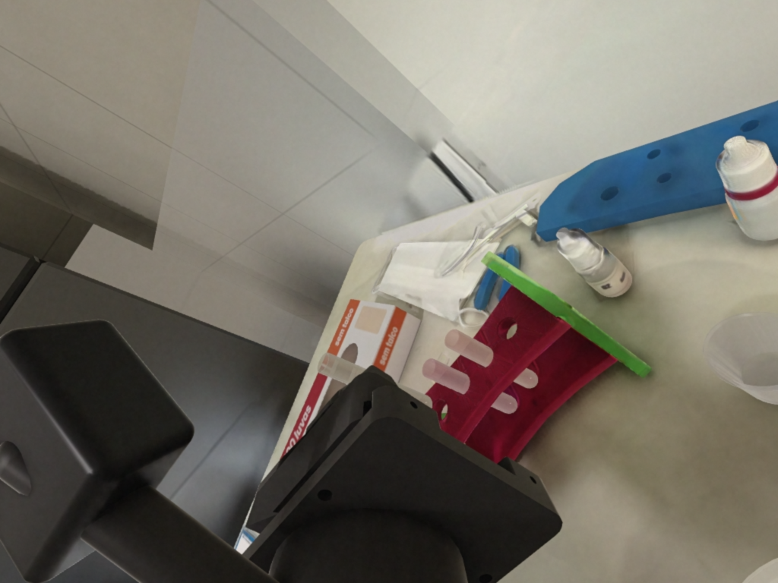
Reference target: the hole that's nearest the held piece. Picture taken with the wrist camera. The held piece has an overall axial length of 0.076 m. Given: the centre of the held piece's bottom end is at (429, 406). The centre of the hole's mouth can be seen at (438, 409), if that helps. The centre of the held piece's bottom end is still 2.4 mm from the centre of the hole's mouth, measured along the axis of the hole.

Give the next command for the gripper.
Shift the held piece 0.0057 m towards the camera. Then push it straight in.

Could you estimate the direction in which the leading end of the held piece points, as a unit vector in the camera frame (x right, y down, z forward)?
[0.76, 0.44, 0.48]

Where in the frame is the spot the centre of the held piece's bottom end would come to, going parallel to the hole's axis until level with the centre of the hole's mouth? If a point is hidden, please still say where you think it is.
(432, 407)

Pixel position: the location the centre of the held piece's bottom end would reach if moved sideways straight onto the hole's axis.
(435, 408)

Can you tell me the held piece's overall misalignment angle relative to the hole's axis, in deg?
1°
